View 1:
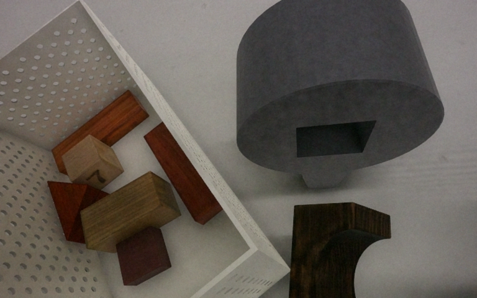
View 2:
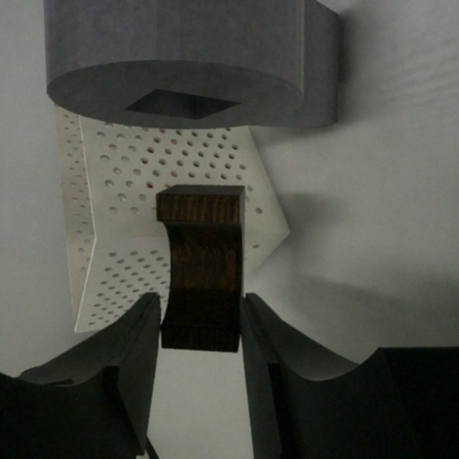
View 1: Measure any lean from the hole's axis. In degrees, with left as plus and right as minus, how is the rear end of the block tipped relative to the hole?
+9°
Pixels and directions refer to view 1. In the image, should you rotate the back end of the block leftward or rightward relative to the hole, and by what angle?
Rightward, 9°
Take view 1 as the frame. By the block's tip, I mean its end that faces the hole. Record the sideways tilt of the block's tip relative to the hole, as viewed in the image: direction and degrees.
Right, 9°
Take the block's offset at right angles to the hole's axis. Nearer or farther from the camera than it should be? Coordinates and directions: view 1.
farther
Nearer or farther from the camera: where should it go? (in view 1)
nearer
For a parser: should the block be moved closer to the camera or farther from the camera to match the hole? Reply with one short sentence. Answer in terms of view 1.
It should be moved closer to the camera.
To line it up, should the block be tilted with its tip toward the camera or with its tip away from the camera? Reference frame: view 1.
Tilt it 3° with its tip away from the camera.
